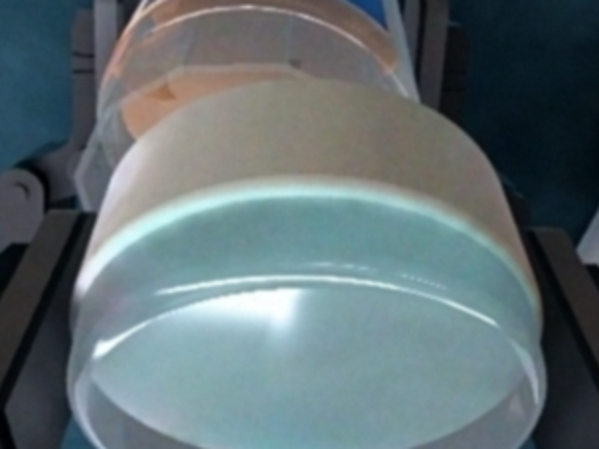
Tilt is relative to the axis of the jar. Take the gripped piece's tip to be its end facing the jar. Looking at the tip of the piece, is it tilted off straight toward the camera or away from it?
Toward

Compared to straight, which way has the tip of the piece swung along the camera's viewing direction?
Toward the camera

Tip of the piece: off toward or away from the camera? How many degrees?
Toward, 3°

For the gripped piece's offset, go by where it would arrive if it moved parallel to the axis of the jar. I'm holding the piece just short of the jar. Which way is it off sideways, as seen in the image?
Right.

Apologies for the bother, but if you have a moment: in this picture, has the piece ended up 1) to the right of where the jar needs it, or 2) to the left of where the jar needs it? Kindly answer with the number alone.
1

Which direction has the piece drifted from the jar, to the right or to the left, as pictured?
It has drifted to the right.

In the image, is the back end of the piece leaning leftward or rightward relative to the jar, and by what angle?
Rightward, 2°

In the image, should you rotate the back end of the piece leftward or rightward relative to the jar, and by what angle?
Leftward, 2°

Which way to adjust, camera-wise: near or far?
Near.
